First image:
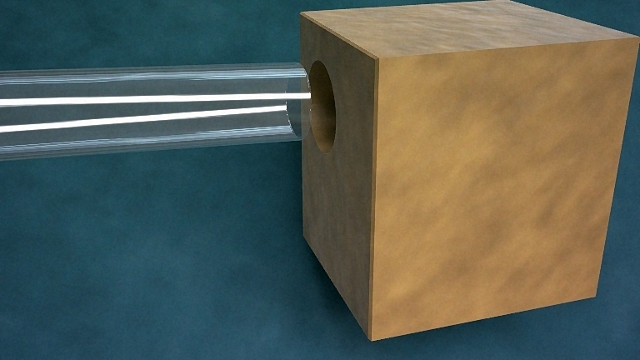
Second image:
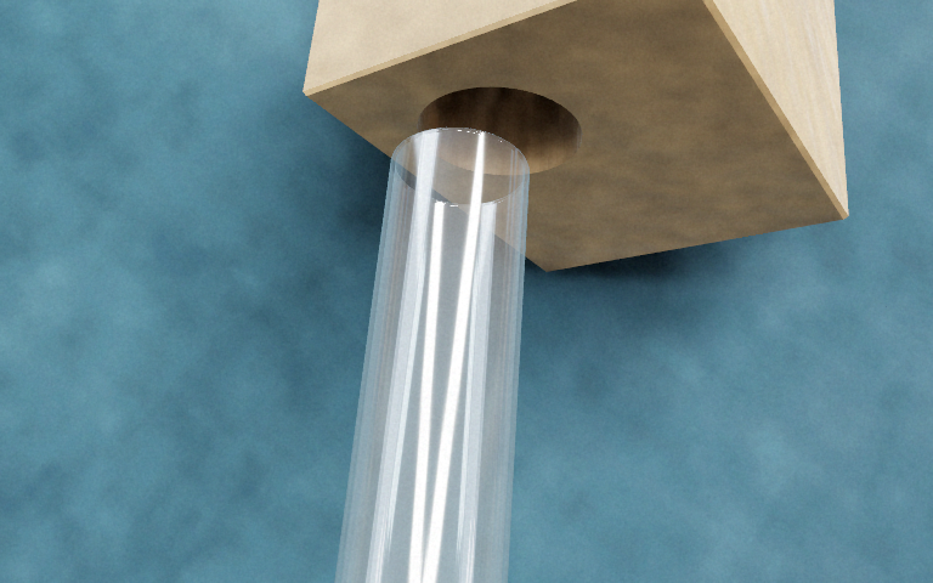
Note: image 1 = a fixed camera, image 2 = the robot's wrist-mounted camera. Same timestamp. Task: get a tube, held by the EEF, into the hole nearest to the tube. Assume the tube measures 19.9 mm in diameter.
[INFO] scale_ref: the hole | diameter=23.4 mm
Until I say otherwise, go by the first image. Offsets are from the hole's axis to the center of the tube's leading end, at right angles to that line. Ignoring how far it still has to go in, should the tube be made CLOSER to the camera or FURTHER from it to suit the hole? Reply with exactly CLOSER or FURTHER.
CLOSER
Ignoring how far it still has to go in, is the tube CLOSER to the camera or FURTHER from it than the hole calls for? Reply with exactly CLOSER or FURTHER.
FURTHER
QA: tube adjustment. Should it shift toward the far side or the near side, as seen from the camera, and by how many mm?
Near side, 5.9 mm
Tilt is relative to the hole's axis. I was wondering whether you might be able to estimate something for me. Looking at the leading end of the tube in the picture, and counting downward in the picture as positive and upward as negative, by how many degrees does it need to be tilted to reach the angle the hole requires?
-2°
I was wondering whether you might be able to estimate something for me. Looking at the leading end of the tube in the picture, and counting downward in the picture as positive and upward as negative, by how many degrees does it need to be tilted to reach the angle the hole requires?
-2°
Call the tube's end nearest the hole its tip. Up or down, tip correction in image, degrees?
Up 2°
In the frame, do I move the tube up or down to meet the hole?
down
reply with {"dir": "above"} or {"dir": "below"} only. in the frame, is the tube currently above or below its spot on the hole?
{"dir": "above"}
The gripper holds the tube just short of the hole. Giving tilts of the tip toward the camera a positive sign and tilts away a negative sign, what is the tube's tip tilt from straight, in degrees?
-4°
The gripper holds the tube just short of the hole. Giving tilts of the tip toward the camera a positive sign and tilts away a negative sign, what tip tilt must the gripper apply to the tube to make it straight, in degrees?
+4°
